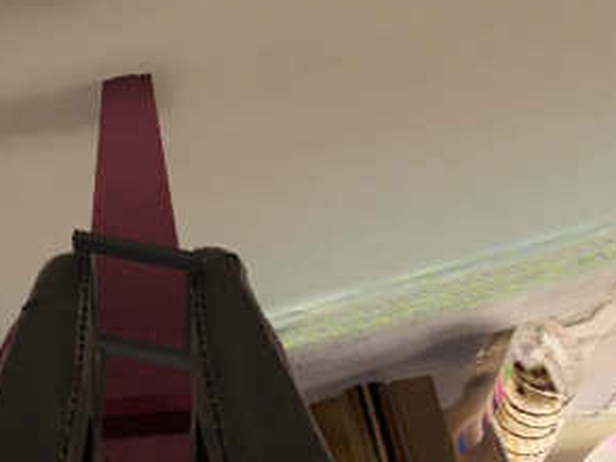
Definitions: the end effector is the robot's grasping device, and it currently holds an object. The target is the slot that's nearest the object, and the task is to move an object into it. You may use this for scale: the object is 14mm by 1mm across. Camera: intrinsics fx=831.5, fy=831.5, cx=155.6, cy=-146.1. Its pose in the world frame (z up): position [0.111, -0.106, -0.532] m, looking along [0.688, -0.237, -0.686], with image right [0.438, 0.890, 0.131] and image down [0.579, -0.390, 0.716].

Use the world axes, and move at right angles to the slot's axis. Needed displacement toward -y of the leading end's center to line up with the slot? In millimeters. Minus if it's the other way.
0.3

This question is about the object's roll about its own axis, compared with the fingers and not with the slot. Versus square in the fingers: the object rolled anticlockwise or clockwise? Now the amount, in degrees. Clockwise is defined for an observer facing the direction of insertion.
14° clockwise

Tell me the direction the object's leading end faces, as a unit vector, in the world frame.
[0.84, -0.45, 0.31]

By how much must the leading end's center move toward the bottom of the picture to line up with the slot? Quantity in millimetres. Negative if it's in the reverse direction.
1.9

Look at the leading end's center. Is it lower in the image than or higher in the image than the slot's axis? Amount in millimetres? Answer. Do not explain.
1.9 mm higher

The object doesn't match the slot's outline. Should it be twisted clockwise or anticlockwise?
anticlockwise

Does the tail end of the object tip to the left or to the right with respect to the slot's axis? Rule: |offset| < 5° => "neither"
neither

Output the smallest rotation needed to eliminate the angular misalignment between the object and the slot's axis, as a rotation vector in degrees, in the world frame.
[8, 16, 1]

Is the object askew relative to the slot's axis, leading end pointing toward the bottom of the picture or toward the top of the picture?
Down
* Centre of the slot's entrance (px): (141, 415)
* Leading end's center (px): (141, 355)
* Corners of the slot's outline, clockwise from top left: (74, 400), (206, 390), (209, 431), (74, 441)
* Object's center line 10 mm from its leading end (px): (140, 300)
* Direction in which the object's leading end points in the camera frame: [0.01, 0.88, 0.47]
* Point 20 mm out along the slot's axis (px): (140, 379)

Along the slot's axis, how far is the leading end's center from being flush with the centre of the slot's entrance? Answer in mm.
Hard to tell when looking along the axis: roughly 20 to 34 mm. A look from the side would help.
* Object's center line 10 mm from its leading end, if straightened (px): (141, 331)
